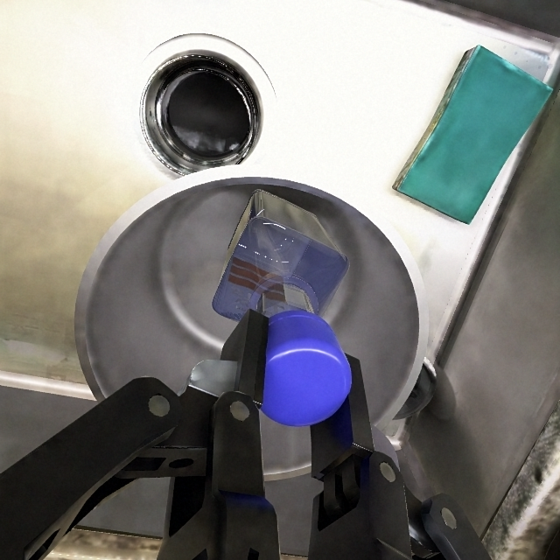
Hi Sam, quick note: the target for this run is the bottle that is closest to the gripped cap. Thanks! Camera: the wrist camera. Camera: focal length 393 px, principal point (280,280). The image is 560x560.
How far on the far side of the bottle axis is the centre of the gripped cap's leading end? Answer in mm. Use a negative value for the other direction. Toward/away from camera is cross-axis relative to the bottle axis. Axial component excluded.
-3.0

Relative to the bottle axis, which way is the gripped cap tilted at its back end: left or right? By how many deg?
right, 3.7°

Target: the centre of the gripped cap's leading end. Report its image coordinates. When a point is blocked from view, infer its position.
(292,351)

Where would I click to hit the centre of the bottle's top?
(286,329)

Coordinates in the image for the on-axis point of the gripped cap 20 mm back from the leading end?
(302,384)

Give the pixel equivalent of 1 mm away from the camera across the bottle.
2.2

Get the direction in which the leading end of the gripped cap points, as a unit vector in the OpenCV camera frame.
[-0.11, -0.32, 0.94]

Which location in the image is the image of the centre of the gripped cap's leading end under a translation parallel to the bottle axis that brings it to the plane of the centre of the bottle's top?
(288,323)

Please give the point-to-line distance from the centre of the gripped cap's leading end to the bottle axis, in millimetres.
3.1 mm
